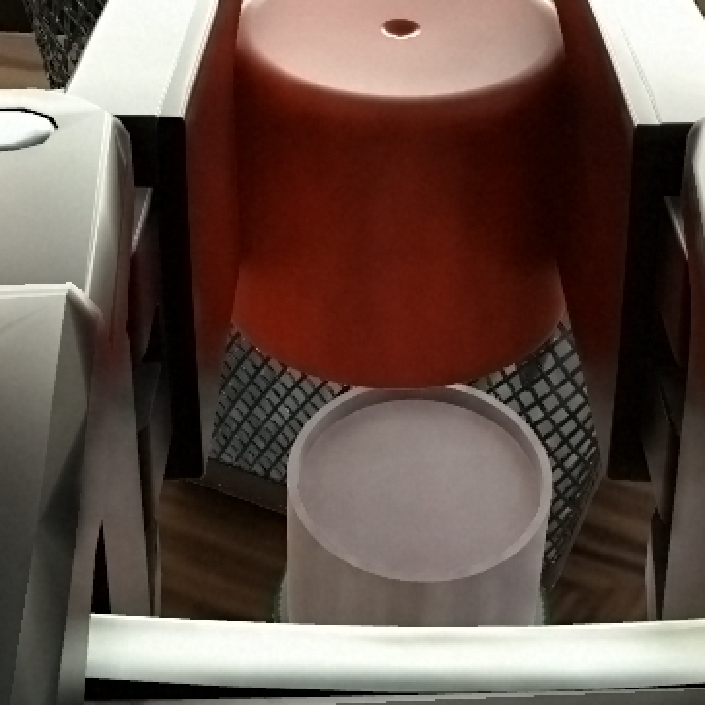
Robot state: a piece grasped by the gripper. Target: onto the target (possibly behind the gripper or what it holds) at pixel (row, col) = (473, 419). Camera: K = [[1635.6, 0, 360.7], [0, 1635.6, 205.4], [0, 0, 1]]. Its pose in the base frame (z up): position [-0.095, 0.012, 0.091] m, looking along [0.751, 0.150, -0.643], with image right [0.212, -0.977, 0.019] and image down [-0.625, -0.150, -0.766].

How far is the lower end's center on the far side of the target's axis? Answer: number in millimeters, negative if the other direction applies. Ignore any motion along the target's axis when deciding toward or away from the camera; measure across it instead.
-3.8
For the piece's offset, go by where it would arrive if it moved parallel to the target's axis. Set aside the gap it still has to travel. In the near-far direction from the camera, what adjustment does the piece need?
Move it farther from the camera.
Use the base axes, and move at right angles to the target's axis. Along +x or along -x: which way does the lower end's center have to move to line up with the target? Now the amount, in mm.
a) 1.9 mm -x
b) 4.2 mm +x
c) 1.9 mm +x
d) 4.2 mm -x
b
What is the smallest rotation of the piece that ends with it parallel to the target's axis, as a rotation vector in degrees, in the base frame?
[2, -8, 0]
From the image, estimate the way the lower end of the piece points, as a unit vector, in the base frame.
[-0.13, -0.04, -0.99]
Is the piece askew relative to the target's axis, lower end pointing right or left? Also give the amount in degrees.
1° right
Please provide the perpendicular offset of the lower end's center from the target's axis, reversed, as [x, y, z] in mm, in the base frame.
[4.2, -2.3, 0.0]
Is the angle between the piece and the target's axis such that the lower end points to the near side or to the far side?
Near side
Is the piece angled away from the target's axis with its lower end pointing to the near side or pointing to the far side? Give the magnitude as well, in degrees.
8° to the near side
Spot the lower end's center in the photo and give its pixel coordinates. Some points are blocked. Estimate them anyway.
[393, 284]
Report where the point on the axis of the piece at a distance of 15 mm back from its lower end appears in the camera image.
[398, 110]
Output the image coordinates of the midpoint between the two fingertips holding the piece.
[399, 61]
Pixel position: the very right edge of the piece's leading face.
[566, 291]
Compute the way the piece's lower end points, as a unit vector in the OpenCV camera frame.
[-0.01, 0.85, 0.53]
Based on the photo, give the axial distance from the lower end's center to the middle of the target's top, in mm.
25.8
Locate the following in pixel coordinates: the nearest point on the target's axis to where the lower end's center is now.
[433, 253]
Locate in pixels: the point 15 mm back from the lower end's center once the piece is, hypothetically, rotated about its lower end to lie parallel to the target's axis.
[400, 126]
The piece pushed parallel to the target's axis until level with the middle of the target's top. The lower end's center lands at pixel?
[383, 504]
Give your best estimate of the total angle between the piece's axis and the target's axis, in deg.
8
